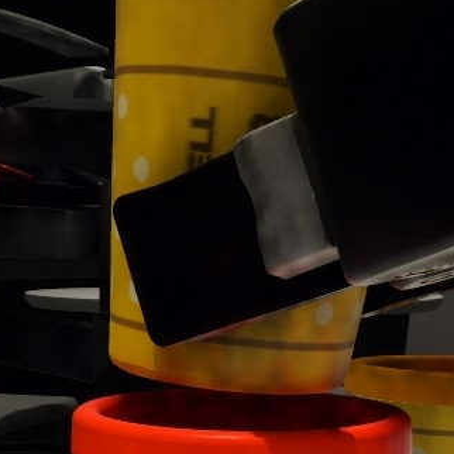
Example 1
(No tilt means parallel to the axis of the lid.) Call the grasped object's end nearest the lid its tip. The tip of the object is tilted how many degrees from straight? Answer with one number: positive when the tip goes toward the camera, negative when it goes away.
-2°

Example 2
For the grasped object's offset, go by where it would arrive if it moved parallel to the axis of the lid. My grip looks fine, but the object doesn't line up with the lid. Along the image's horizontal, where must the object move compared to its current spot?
To the right of it.

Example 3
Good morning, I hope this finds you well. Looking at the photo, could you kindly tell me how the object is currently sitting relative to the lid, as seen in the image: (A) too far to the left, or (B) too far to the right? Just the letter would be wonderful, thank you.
A

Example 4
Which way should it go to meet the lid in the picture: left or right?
Right

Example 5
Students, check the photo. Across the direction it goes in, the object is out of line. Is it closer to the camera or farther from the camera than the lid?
Farther

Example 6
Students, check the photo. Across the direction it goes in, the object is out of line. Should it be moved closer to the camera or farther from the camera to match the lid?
Closer

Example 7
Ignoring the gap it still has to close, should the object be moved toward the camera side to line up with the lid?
Yes

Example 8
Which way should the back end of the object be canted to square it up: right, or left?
It should be canted left.
